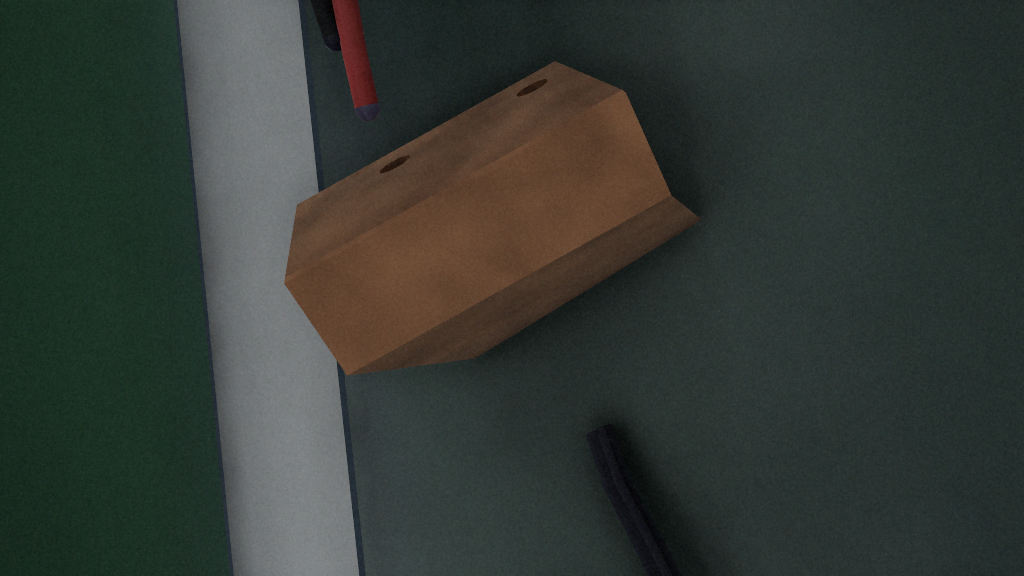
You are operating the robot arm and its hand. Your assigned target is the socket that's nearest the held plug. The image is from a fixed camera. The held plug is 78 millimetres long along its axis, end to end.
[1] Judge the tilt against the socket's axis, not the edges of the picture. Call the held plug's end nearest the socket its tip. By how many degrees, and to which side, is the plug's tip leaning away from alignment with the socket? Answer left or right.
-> 15 degrees, left
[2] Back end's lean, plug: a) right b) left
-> a
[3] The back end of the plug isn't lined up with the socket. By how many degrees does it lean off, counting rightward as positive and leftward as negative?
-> +15°
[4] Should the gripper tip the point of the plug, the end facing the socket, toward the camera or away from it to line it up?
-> Away from it
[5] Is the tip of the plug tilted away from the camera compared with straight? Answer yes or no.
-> no
